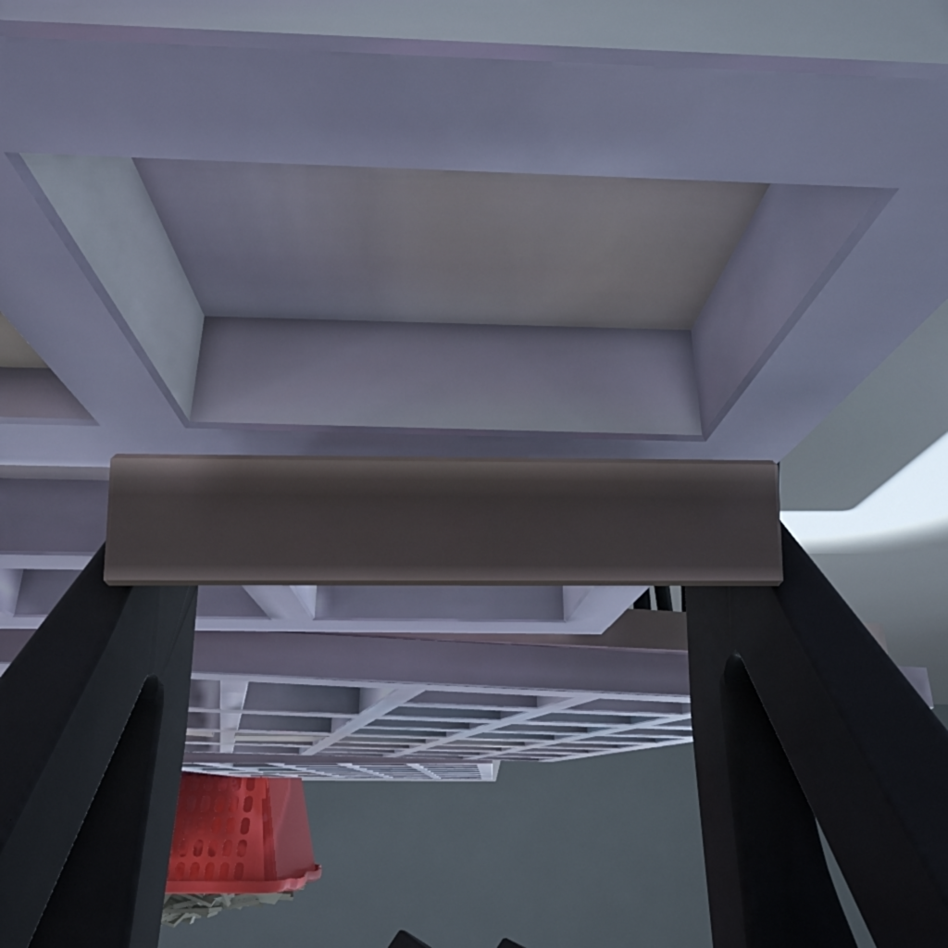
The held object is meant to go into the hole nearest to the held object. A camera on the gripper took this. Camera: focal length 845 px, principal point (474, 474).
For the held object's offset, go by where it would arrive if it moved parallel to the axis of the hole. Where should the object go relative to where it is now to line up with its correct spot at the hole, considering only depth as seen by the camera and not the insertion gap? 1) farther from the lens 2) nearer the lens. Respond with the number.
2
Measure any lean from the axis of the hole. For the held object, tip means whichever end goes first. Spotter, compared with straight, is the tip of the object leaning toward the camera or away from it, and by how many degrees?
Toward the camera, 14°
